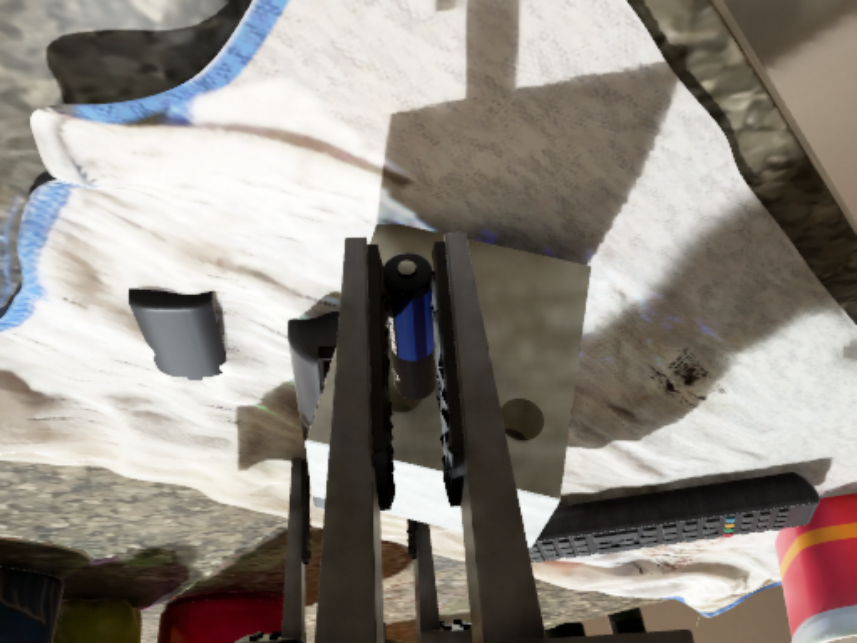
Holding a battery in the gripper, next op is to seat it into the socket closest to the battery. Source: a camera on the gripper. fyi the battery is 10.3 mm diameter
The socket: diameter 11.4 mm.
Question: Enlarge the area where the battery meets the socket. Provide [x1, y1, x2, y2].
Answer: [350, 260, 520, 430]
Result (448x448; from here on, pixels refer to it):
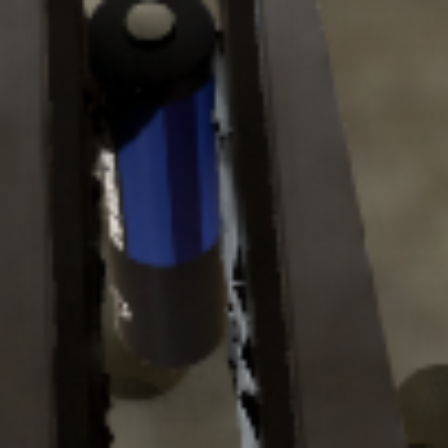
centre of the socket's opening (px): (133, 346)
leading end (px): (173, 325)
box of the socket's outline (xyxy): [73, 293, 193, 400]
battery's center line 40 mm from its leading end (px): (152, 54)
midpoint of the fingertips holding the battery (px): (151, 53)
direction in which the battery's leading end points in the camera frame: [0.03, 0.58, 0.81]
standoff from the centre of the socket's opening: 7 mm
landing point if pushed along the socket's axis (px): (168, 359)

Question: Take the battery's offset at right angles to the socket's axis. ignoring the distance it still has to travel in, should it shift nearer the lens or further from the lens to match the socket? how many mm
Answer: further from the lens, 1 mm

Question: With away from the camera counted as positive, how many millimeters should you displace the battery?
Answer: 1 mm

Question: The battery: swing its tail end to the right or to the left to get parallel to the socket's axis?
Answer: right

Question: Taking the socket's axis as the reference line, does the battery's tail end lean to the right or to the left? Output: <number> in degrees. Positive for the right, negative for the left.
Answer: -6.2

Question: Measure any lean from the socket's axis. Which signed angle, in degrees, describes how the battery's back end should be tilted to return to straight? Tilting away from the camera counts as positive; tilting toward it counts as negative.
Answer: -2.9°

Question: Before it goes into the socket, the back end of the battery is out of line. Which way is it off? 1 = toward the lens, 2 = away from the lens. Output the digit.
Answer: 2

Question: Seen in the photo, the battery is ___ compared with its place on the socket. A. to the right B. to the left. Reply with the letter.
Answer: A

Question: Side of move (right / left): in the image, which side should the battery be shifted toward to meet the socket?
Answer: Left
